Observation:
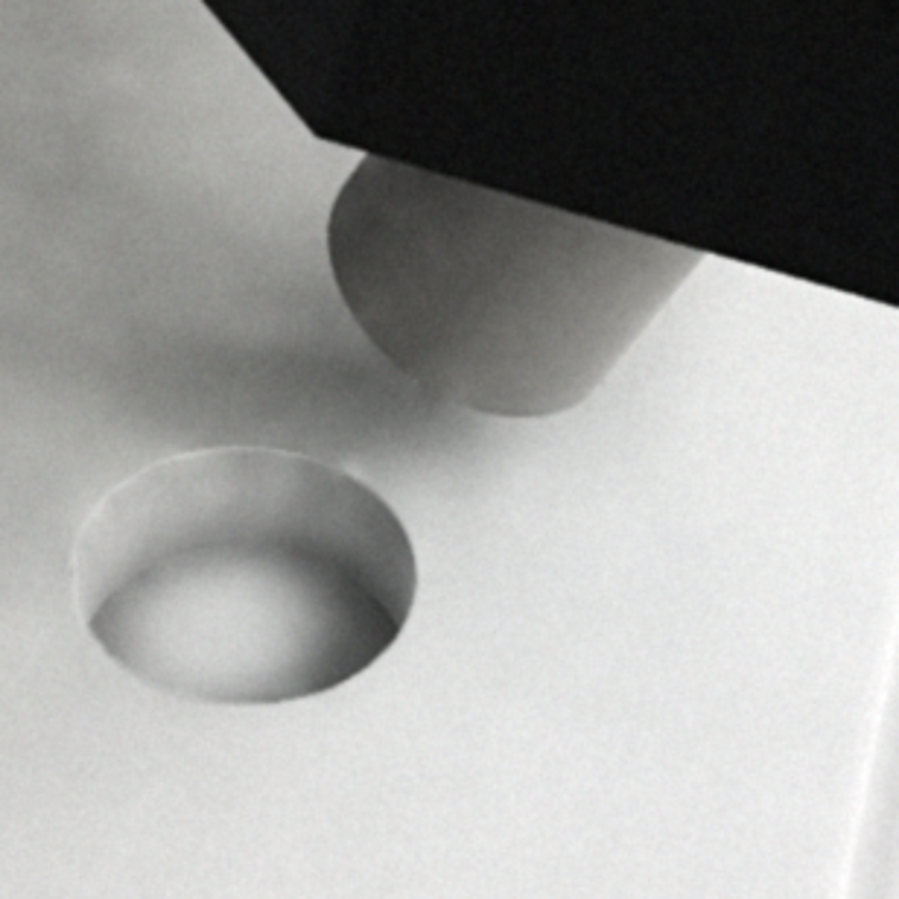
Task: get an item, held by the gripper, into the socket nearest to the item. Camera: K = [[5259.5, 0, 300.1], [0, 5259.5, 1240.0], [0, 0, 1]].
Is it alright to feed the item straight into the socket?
No. Swing the item's tail end 25 deg left and 4 deg farther from the camera, pivoting on its lower end. Move the item 10.7 mm left and 9.4 mm closer to the camera. Then guide it straight in.
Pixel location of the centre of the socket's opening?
[243, 571]
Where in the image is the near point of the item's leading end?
[461, 413]
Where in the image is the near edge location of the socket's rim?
[237, 702]
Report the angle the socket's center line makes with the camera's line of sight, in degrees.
42
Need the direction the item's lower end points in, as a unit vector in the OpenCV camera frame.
[-0.43, 0.45, 0.78]
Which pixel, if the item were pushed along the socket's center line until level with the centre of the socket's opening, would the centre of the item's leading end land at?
[459, 442]
